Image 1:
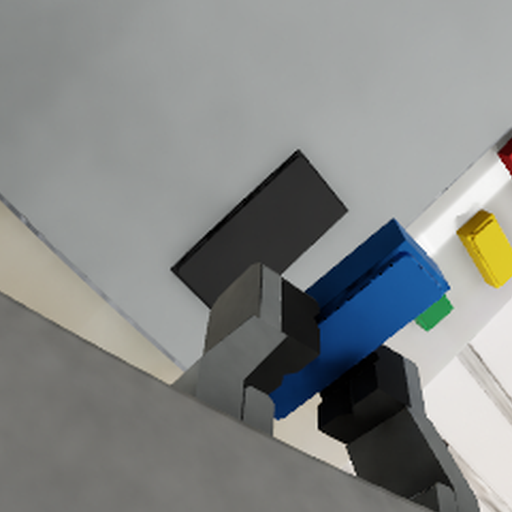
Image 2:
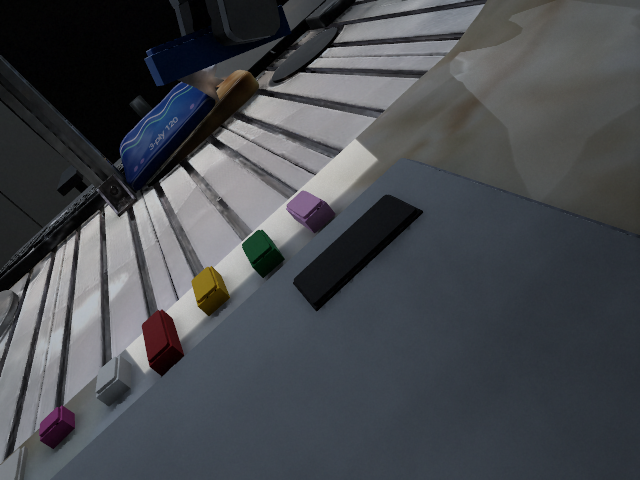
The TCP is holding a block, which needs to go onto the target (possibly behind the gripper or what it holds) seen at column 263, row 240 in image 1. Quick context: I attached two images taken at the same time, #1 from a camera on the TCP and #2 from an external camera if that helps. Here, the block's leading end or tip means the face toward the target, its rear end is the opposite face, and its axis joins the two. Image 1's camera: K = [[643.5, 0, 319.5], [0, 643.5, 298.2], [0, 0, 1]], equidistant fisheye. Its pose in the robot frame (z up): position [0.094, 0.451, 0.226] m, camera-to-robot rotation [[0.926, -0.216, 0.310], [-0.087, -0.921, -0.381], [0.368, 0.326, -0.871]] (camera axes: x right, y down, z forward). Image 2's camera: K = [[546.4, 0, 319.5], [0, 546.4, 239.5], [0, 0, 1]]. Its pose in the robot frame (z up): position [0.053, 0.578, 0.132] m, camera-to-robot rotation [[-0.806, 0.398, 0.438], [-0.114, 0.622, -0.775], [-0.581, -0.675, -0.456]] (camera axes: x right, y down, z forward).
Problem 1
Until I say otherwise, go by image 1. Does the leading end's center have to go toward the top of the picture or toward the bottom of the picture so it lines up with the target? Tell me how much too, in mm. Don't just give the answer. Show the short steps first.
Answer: Leading end at [329, 311], target at [263, 240]
Gap along the axis ≈ 99.8 mm
Pushed straight on, it lands at [222, 215]
Its miss has a component of 29.4 px toward the top of the picture
Scale that way ≈ 2.69 px/mm
Offset = 29.4 / 2.69 = 10.9 mm
Final answer: 10.9 mm down

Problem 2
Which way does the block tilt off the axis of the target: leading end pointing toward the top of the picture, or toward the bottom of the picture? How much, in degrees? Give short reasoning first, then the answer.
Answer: Leading end at [329, 311]
10 mm back along its center line: [337, 339]
If it were straight, that would be at [348, 328]
The difference has a component of 10.3 px toward the bottom of the picture
At about 4.53 px/mm, that's 10.3 / 4.53 = 2.3 mm
Its rear end leans asin(2.3 / 10) = 13° that way, so its leading end points toward the top of the picture
Final answer: 13 deg up

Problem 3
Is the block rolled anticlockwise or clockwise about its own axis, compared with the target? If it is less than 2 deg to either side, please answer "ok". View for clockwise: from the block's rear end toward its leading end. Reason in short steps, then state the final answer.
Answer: Across its leading end, its midline runs from [250, 375] to [416, 241]
Matched to the target, that would run from [243, 369] to [422, 249]
So it's rolled about 6° anticlockwise
Final answer: Anticlockwise

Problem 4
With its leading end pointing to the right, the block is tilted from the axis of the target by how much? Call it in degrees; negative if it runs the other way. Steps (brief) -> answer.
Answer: Leading end at [329, 311]
10 mm back along its center line: [337, 339]
If it were straight, that would be at [348, 328]
The difference has a component of 9.9 px to the left
At about 4.6 px/mm, that's 9.9 / 4.6 = 2.2 mm
Its rear end leans asin(2.2 / 10) = 13° that way, so its leading end points to the right
Final answer: 13

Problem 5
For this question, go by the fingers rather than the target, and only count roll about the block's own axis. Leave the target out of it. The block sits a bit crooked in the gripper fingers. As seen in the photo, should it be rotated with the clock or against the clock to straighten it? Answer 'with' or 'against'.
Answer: against

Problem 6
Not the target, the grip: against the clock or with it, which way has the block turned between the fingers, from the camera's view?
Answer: with
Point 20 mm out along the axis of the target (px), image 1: [281, 254]
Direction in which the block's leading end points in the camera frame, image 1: [-0.15, -0.55, 0.82]
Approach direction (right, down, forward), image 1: [-0.37, -0.33, 0.87]
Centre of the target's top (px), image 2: [351, 245]
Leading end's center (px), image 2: [224, 59]
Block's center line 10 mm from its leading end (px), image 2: [212, 30]
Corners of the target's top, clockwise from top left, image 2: [291, 279], [386, 193], [417, 208], [313, 305]
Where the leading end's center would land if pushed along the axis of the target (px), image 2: [377, 250]
